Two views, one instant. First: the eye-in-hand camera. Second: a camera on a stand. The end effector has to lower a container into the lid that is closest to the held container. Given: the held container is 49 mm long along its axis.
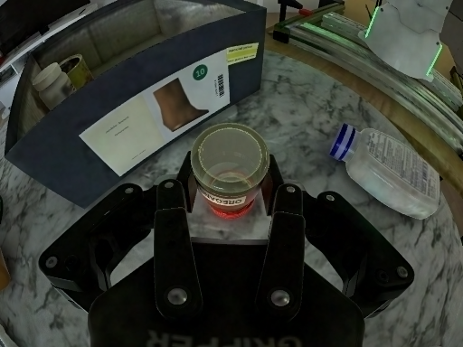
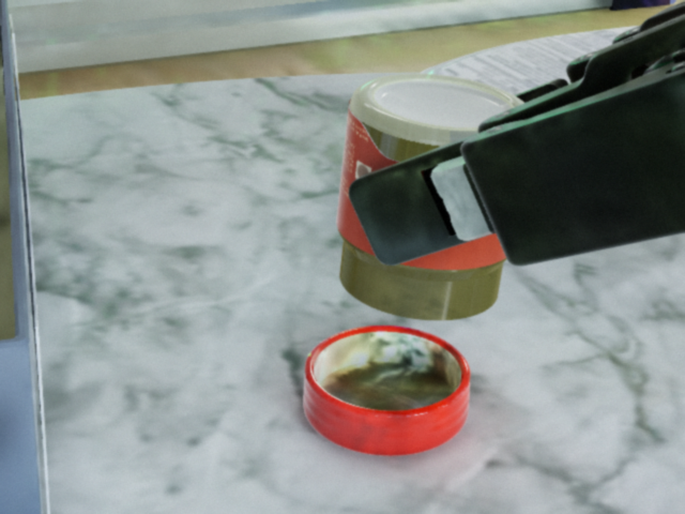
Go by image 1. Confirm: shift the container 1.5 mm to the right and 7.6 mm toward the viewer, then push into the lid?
Not yet. That move goes the wrong way. Tilt the container's top 4° to the left and 3° away from the viewer, pivoting on its leading end. Shift the container 1.5 mm to the right and 7.6 mm away from the viewer. Then push it straight in.

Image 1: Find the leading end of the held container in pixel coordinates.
(228,185)

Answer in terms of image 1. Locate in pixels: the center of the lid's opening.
(230,190)

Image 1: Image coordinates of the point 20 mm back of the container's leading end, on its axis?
(228,174)

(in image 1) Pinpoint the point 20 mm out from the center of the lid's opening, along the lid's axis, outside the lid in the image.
(229,181)

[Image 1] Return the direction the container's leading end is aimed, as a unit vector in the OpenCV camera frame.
[-0.04, 0.42, 0.91]

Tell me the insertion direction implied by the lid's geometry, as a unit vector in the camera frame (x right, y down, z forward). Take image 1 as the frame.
[0.04, 0.47, 0.88]

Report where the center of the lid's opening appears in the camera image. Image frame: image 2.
(387,367)

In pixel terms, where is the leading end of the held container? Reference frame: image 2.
(418,282)

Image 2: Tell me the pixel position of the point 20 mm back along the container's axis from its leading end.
(429,210)

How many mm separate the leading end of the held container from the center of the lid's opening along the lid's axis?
28.0 mm

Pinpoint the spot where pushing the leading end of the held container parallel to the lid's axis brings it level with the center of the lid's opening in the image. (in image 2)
(413,376)

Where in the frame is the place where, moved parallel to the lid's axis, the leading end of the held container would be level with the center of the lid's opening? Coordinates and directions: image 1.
(229,199)

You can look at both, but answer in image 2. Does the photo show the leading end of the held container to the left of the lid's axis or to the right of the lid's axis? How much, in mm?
6.9 mm right

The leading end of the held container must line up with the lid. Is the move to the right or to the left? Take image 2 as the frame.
left
